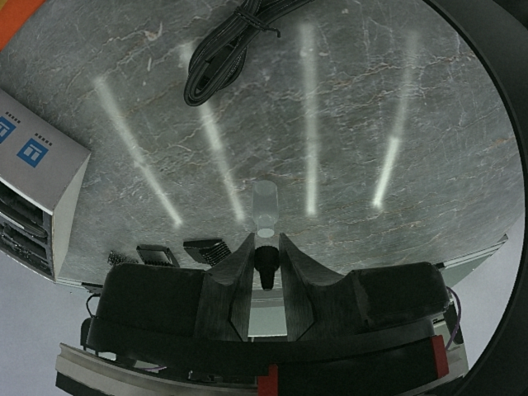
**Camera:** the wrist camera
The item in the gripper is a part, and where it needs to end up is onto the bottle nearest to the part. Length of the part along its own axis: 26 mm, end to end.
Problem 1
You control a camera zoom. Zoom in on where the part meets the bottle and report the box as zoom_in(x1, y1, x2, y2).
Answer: zoom_in(210, 160, 350, 300)
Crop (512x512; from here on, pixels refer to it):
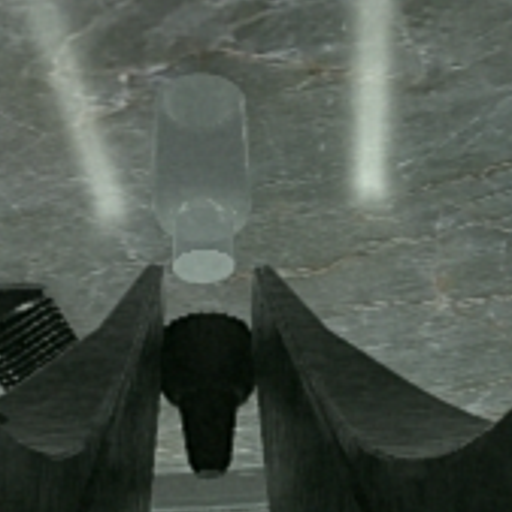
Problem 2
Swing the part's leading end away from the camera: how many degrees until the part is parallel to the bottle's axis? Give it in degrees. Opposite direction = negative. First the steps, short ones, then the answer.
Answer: Leading end at (206, 333)
20 mm back along its center line: (209, 442)
If it were straight, that would be at (208, 442)
The difference has a component of 0.1 px farther from the camera
At about 2.23 px/mm, that's 0.1 / 2.23 = 0.0 mm
Its tail end leans asin(0.0 / 20) = 0° that way
Answer: 0
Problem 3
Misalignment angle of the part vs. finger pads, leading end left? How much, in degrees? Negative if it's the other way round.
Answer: 1
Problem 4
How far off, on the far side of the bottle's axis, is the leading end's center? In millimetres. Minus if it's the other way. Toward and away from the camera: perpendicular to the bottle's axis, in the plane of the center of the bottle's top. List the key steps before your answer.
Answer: Leading end at (206, 333), bottle at (203, 267)
Gap along the axis ≈ 18.3 mm
Pushed straight on, it lands at (204, 244)
Its miss has a component of 22.0 px closer to the camera
Scale that way ≈ 2.98 px/mm
Offset = 22.0 / 2.98 = 7.4 mm
Answer: -7.4
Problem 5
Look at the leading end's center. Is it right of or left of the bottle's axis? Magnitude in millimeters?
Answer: Right, 0.3 mm
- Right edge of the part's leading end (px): (251, 332)
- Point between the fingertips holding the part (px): (205, 253)
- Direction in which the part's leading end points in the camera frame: [-0.02, -0.75, 0.66]
